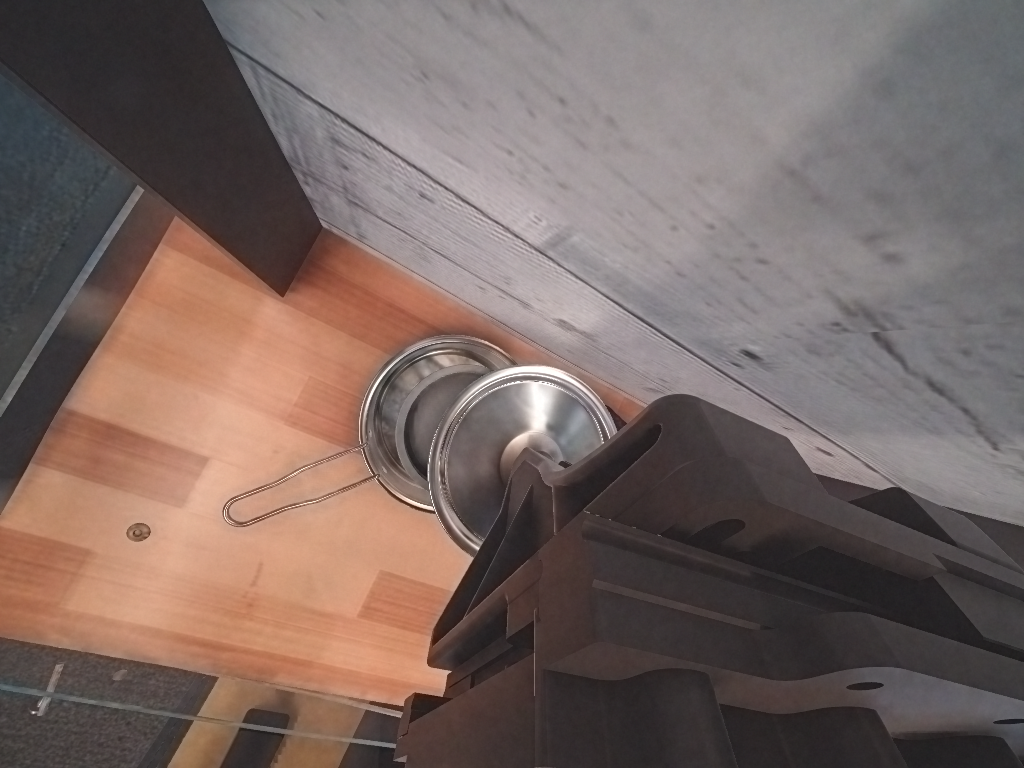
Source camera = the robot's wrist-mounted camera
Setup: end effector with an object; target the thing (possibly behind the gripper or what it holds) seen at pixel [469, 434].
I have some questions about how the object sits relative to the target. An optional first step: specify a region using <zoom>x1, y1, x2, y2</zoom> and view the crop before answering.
<zoom>330, 250, 720, 640</zoom>
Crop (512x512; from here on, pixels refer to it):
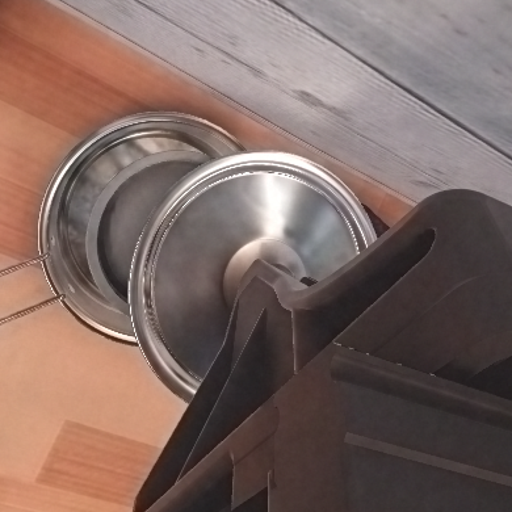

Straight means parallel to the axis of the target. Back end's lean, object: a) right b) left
b

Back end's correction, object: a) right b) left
a

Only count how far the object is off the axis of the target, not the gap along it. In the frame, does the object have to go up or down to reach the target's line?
It has to go up in the frame.

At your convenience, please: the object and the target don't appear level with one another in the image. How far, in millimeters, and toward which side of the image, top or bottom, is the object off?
Toward the bottom, 14.5 mm

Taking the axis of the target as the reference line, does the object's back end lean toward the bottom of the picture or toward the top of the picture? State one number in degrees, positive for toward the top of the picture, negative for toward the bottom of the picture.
+5

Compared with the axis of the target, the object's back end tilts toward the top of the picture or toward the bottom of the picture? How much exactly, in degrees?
5° up
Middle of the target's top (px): (182, 242)
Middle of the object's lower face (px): (262, 281)
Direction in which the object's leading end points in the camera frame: [-0.26, 0.04, 0.96]

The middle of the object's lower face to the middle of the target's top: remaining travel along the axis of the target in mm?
Unclear from nearly end-on: probably 0 to 18 mm. A look from the side would help.
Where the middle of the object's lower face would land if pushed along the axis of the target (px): (254, 275)
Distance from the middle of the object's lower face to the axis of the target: 31.2 mm
